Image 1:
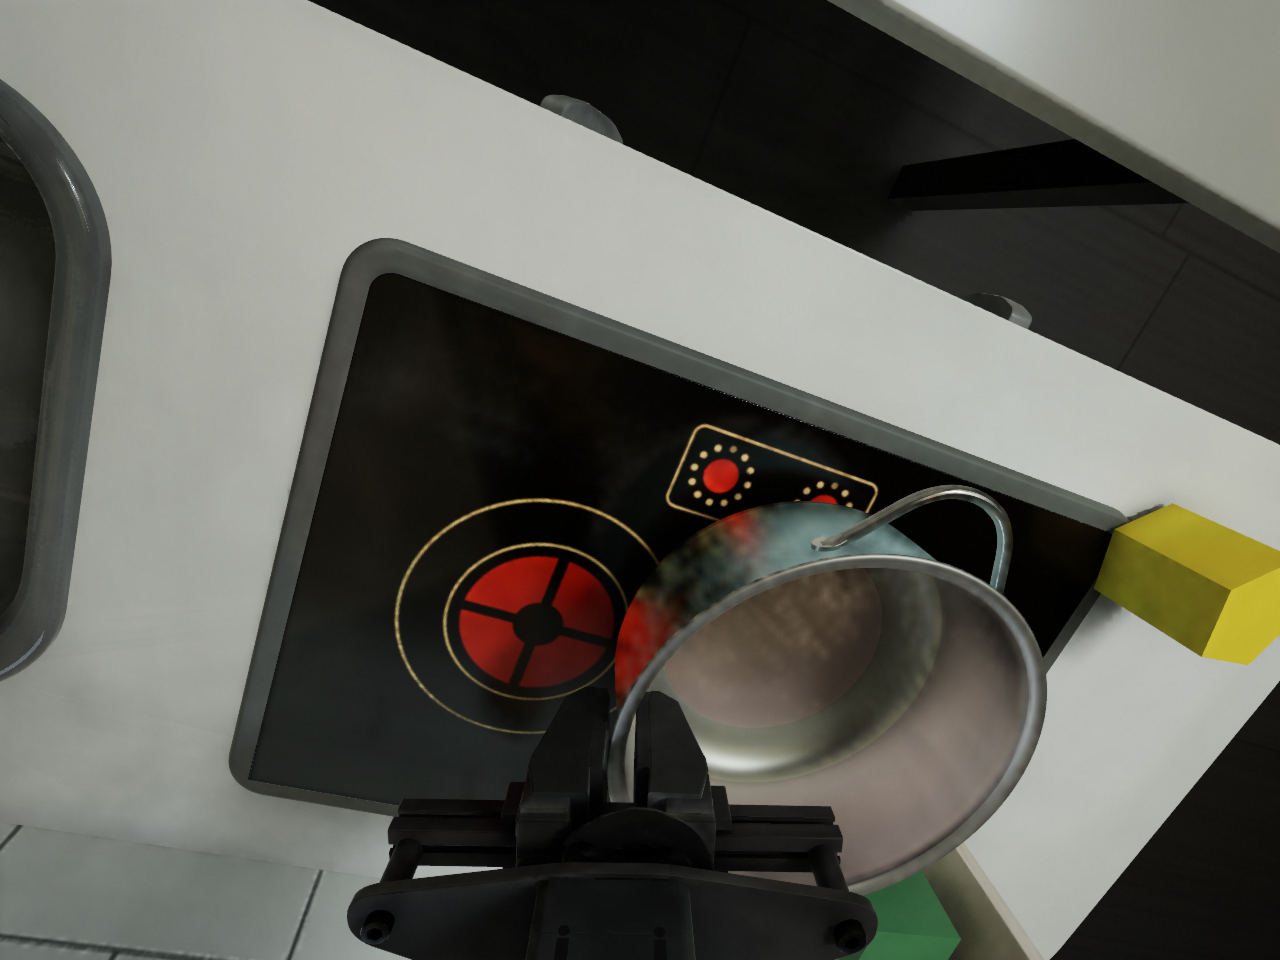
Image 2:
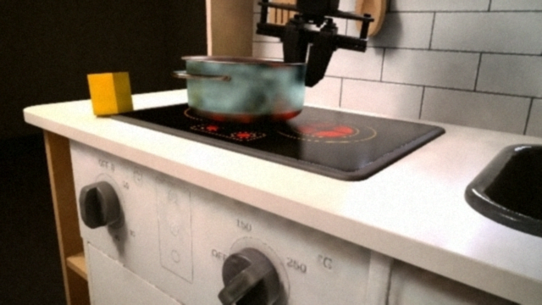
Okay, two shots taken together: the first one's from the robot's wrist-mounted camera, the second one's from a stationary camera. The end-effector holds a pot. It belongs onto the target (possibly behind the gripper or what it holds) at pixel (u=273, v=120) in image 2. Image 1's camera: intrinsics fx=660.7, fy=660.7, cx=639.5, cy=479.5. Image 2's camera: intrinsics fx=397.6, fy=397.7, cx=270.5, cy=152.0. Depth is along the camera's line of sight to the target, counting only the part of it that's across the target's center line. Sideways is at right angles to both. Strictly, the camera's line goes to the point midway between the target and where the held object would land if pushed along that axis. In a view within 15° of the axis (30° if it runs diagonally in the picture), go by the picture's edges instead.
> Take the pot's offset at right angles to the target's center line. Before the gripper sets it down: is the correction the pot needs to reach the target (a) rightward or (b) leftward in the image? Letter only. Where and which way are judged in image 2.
a

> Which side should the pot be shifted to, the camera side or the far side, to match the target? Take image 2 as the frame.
The far side, 0.7 mm.

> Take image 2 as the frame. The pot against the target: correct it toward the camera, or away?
away

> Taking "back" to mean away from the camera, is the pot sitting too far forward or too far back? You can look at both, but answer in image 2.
too far forward
